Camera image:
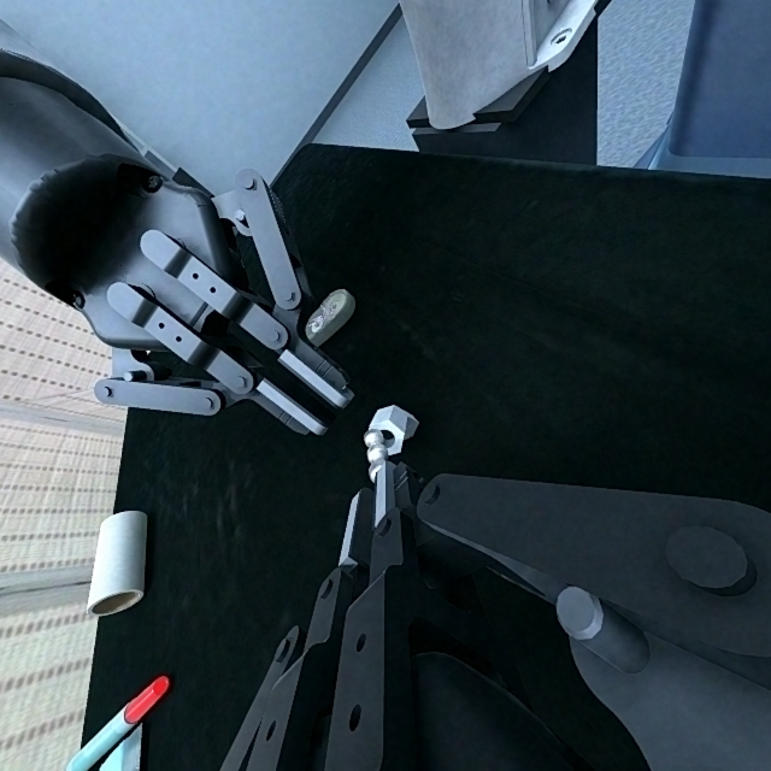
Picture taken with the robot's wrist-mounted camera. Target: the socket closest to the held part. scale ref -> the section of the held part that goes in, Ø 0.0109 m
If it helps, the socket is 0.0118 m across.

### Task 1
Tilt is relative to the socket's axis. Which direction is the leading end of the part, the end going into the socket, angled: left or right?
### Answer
left

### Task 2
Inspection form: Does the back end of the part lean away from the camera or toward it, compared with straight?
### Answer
The back end leans 3° away from the camera.

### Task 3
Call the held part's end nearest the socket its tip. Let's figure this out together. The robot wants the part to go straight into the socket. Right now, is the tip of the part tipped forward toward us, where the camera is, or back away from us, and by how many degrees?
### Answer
Forward toward us, 3 degrees.

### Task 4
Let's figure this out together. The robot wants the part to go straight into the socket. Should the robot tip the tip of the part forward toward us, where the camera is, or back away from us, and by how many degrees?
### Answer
Back away from us, 3 degrees.

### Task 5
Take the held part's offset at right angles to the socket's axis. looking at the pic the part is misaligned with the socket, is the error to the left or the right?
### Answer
to the left
